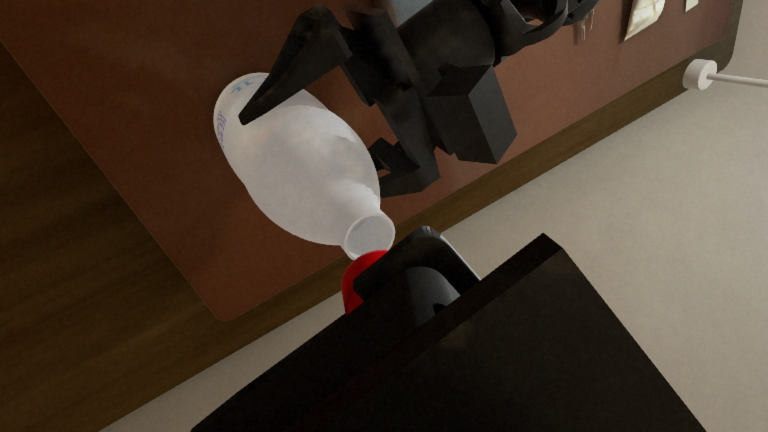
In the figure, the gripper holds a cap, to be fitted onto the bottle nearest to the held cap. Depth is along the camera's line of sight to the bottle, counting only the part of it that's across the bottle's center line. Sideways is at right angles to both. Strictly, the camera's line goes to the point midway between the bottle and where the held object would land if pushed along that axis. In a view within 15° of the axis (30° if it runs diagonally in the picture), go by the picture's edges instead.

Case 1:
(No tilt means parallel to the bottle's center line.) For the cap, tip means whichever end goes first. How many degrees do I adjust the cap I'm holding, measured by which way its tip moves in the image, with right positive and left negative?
-13°
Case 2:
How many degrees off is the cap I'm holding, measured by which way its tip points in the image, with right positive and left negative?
13°
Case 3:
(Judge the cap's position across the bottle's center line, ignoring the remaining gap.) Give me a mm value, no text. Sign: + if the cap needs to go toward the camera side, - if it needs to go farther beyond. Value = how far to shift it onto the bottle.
3.5
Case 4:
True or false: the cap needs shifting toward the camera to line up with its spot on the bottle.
True
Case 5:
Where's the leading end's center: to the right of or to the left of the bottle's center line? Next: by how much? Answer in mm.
9.0 mm left
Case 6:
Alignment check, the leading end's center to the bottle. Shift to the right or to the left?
Right
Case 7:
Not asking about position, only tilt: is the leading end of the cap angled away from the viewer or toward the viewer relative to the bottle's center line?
Away
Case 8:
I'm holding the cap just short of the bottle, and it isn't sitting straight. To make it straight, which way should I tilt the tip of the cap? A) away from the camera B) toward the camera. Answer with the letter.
B
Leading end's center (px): [379, 282]
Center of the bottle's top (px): [370, 238]
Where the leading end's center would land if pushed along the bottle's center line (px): [359, 256]
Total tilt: 17°
